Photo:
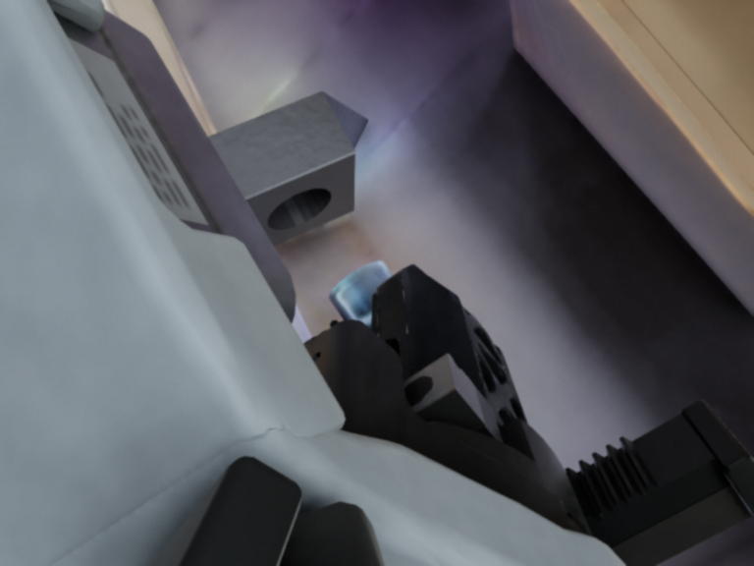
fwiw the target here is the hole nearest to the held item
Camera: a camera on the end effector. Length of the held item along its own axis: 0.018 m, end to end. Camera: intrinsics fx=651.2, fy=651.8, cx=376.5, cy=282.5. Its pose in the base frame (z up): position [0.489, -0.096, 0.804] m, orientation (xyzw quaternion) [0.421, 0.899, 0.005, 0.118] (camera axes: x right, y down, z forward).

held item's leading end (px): [356, 280]
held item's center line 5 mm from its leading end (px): [367, 295]
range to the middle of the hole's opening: 18.1 cm
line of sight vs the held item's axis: 73 deg
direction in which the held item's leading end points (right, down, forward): [-0.56, -0.78, 0.28]
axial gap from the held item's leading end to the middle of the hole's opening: 25.7 mm
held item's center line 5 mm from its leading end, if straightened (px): [365, 297]
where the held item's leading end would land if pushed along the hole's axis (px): [315, 201]
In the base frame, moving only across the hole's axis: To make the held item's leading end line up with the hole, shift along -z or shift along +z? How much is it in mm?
1.1 mm +z
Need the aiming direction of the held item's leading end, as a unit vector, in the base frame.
[-0.19, -0.95, -0.24]
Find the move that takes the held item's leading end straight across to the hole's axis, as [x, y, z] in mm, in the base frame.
[4.3, -1.7, 1.1]
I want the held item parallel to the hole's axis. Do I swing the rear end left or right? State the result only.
left
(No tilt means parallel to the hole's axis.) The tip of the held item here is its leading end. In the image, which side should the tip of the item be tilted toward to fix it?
Right
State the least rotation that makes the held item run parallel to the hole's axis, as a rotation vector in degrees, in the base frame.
[2, 1, -6]
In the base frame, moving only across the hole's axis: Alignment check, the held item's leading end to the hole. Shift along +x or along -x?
+x
